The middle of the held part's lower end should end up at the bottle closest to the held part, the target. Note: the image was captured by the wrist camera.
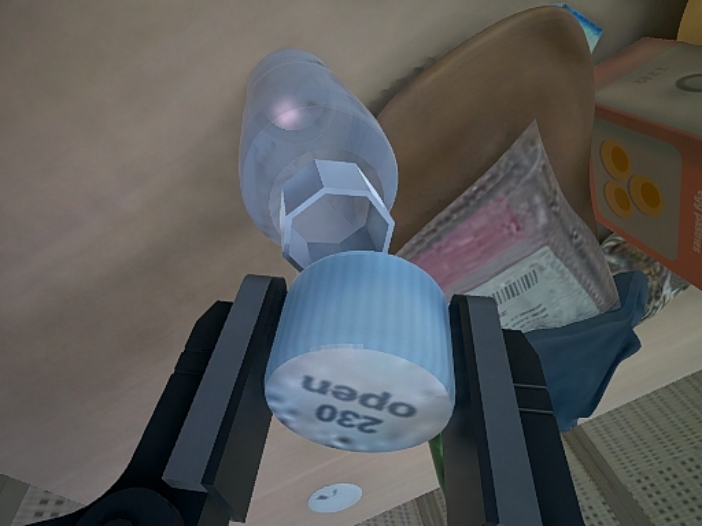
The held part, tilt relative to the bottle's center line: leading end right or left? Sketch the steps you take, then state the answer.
Leading end at [365, 312]
20 mm back along its center line: [357, 396]
If it were straight, that would be at [391, 389]
The difference has a component of 34.3 px left
At about 5.84 px/mm, that's 34.3 / 5.84 = 5.9 mm
Its tail end leans asin(5.9 / 20) = 17° that way, so its leading end points right
Final answer: Right
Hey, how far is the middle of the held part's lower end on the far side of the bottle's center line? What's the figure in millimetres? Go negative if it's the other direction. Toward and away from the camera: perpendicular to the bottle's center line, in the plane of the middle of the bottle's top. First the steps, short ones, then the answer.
Leading end at [365, 312], bottle at [338, 239]
Gap along the axis ≈ 20.6 mm
Pushed straight on, it lands at [348, 259]
Its miss has a component of 21.5 px farther from the camera
Scale that way ≈ 3.33 px/mm
Offset = 21.5 / 3.33 = 6.5 mm
Final answer: 6.5
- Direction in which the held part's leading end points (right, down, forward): [0.10, -0.62, 0.78]
